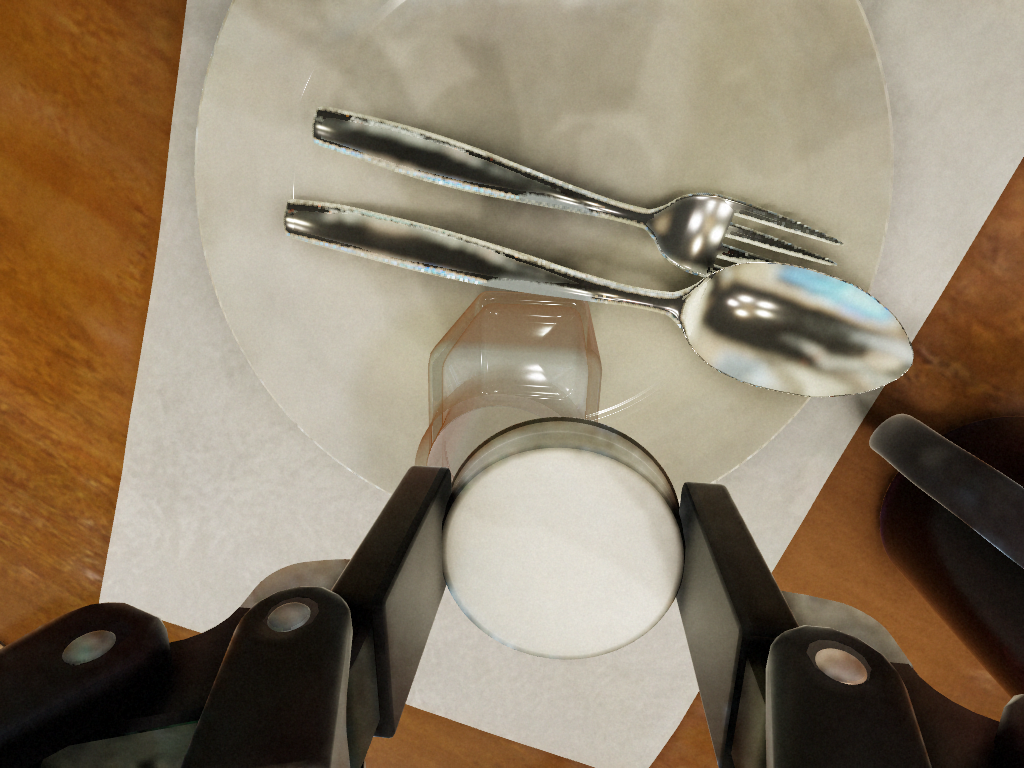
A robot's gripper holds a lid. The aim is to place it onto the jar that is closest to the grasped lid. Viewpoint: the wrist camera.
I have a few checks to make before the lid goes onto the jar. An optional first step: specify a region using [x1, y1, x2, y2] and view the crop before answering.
[320, 178, 910, 768]
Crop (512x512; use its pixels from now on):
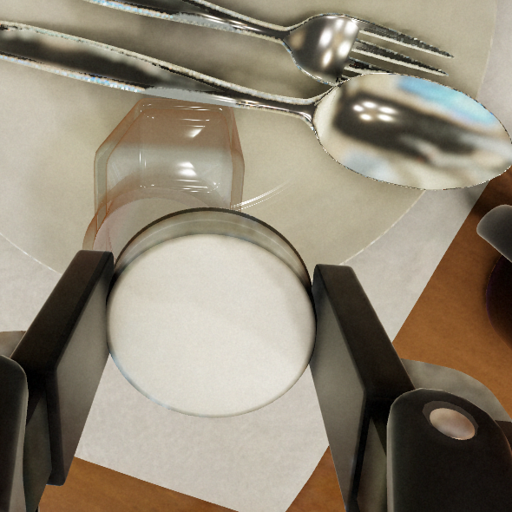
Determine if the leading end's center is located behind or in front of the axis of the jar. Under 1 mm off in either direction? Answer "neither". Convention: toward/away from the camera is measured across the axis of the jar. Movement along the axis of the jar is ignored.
Behind
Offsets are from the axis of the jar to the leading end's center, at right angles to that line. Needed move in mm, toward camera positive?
1 mm
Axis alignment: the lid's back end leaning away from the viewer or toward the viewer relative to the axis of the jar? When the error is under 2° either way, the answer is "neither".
neither
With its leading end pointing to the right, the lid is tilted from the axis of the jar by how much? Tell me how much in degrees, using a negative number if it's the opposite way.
0.3
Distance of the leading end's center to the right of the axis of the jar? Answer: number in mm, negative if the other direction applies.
13
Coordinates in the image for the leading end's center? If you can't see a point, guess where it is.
(208, 301)
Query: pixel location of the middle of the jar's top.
(157, 260)
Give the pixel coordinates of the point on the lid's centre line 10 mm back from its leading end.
(208, 327)
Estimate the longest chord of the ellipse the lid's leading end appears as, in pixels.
204
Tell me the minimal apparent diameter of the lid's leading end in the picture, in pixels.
179
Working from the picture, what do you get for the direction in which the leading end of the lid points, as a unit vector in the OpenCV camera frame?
[0.09, -0.29, 0.95]
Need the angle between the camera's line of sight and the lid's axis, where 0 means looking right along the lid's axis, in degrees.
30.4
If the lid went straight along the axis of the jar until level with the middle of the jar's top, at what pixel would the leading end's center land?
(209, 272)
